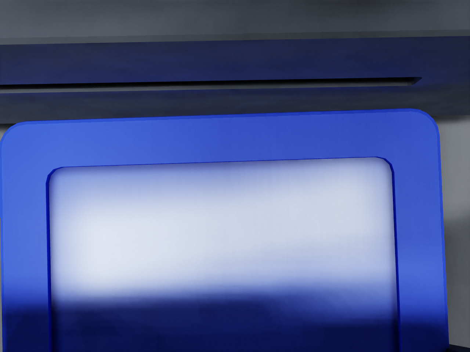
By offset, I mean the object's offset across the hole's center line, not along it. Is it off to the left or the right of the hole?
right
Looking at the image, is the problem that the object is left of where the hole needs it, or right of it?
It's right of it.
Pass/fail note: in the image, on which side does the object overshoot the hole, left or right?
Right
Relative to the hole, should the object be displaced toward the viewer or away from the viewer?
Toward the viewer
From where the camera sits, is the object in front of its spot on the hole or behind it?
behind
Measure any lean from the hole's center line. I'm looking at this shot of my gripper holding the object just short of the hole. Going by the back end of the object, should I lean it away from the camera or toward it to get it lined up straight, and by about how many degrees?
Toward the camera, 2°
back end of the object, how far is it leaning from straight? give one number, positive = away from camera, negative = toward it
+2°
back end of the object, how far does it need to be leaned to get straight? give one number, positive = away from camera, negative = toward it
-2°
